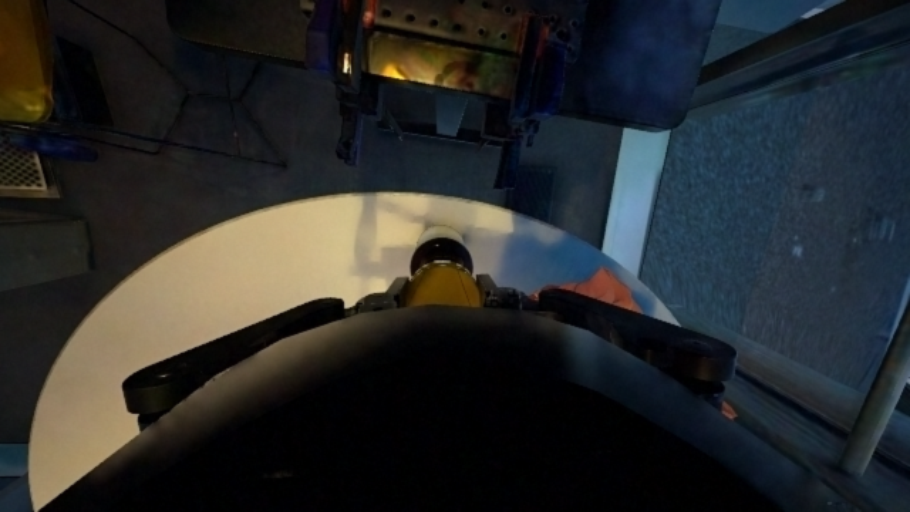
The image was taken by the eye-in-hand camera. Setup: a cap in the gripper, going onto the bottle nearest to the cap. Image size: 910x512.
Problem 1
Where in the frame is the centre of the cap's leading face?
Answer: (442, 294)

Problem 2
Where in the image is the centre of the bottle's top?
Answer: (442, 279)

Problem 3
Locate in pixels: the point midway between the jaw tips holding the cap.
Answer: (442, 291)

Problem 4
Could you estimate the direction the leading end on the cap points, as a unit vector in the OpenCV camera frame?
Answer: [-0.06, -0.16, 0.99]

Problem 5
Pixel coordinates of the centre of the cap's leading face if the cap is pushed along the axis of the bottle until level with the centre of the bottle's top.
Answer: (441, 276)

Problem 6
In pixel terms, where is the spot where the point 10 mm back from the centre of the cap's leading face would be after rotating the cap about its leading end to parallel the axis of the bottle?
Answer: (442, 301)

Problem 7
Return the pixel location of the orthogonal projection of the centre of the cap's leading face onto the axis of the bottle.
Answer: (443, 299)

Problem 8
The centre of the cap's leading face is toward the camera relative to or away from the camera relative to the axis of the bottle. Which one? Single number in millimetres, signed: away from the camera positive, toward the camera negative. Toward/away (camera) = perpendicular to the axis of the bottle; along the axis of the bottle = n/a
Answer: -3

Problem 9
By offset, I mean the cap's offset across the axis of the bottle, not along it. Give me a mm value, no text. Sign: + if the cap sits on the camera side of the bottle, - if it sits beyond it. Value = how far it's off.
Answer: 3

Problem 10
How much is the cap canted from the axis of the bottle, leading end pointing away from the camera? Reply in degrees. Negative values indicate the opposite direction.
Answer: 5
